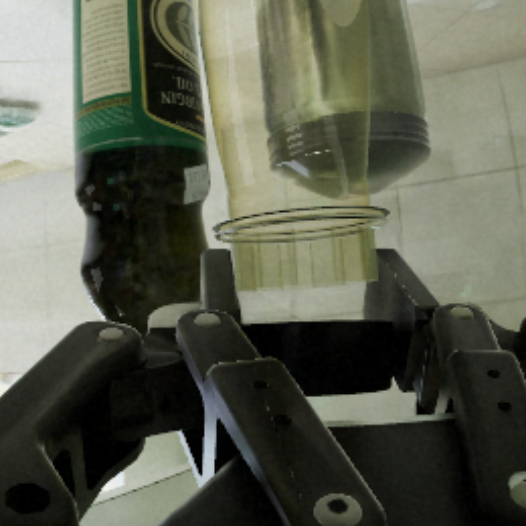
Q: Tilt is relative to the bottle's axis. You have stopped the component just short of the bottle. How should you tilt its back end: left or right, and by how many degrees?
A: Right, 3°
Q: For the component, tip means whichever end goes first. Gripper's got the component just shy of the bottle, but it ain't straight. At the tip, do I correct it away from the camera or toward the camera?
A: Toward
